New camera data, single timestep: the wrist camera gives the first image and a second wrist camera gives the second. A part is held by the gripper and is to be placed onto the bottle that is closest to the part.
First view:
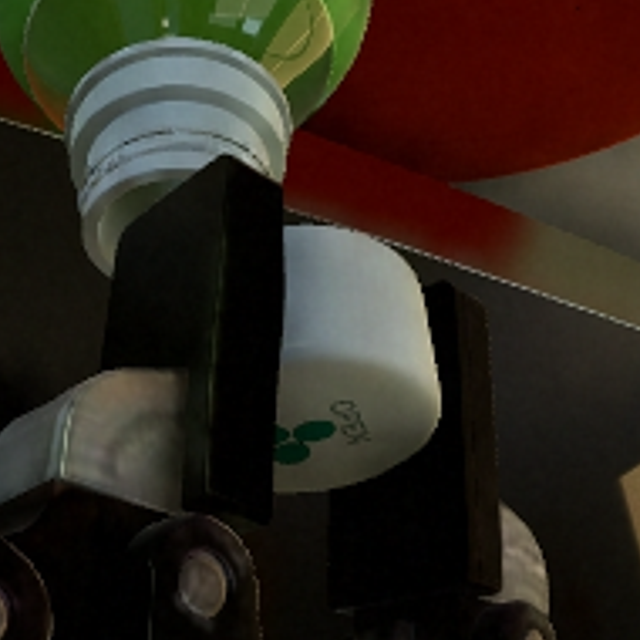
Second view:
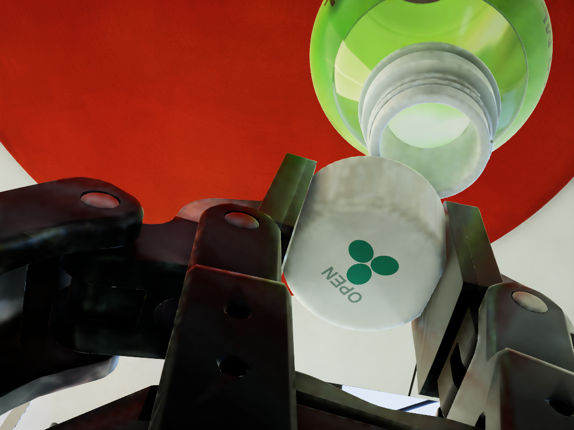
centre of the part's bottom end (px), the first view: [294, 306]
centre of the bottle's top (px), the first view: [177, 237]
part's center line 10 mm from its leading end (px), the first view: [301, 377]
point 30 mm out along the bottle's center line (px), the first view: [178, 437]
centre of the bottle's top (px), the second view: [428, 149]
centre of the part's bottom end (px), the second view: [368, 220]
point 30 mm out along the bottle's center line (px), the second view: [430, 226]
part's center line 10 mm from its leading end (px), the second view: [364, 248]
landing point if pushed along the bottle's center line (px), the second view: [373, 183]
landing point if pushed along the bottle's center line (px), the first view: [285, 215]
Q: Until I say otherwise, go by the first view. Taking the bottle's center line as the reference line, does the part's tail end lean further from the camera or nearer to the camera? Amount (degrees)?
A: 0.1° nearer
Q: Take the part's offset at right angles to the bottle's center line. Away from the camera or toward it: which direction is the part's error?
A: Toward the camera.
